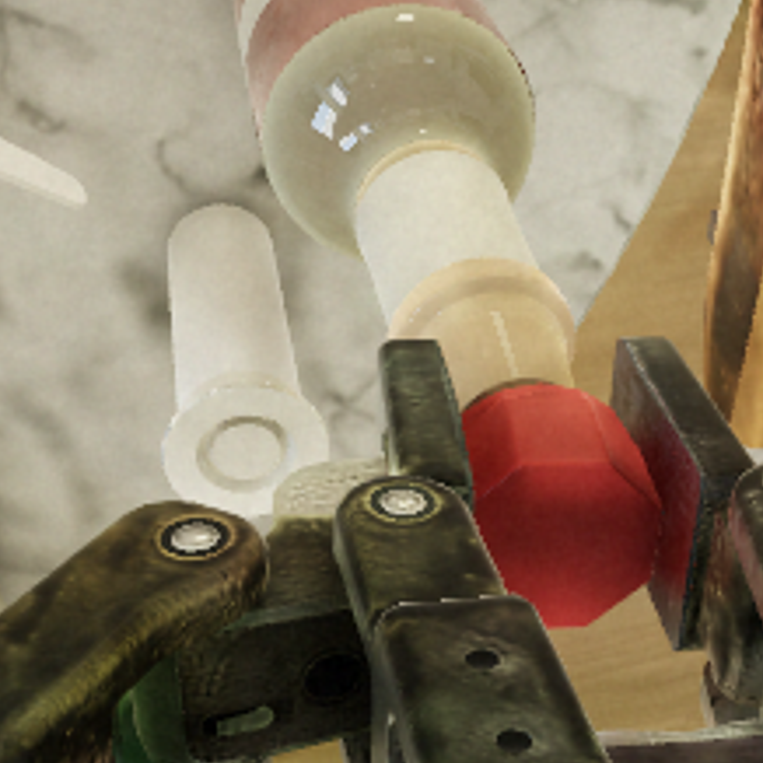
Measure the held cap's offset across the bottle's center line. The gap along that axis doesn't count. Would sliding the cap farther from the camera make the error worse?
No
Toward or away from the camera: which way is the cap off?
Toward the camera
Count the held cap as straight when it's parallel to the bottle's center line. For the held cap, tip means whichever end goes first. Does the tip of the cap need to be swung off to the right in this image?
No.
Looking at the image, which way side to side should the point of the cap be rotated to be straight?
Left
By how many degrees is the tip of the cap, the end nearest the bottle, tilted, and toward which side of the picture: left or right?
3° to the right
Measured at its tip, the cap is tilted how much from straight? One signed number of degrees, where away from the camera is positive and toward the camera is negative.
+6°
